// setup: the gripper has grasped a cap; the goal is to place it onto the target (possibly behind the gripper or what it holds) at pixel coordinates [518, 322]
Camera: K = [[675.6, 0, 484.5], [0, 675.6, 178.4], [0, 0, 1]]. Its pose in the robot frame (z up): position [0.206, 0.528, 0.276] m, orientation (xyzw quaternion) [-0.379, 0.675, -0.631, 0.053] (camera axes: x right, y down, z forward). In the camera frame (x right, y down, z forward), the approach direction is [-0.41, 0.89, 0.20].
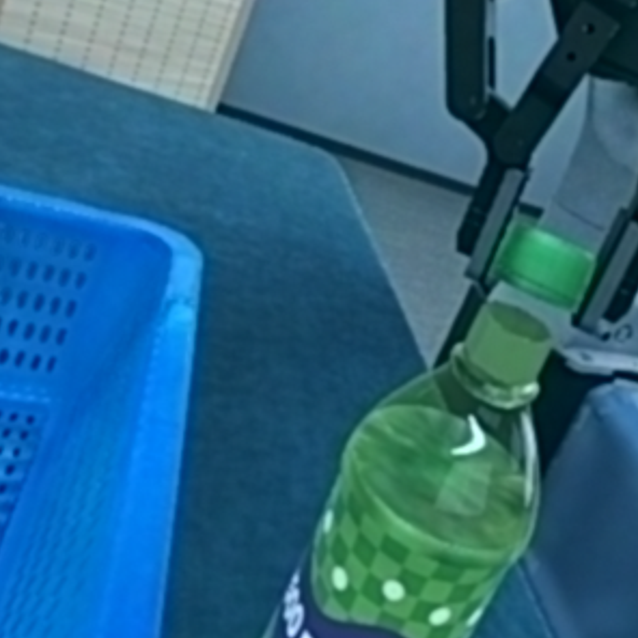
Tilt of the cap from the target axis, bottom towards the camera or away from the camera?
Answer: Towards
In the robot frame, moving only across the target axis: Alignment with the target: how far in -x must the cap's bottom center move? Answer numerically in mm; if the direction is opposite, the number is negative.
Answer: 1.6
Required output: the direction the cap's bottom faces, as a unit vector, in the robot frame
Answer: [-0.14, 0.22, -0.96]
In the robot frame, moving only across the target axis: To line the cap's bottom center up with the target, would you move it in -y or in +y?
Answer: +y
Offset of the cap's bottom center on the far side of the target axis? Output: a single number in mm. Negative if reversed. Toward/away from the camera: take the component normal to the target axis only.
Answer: 2.8
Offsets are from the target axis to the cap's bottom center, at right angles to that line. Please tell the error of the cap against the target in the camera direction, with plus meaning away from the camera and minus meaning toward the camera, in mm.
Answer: +2.8 mm
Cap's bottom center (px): [531, 292]
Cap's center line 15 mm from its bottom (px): [551, 249]
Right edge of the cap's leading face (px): [576, 313]
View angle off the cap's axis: 87°
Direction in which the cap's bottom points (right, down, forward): [-0.42, 0.91, -0.07]
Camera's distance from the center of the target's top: 21.6 cm
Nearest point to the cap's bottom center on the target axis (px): [531, 295]
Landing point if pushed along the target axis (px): [518, 318]
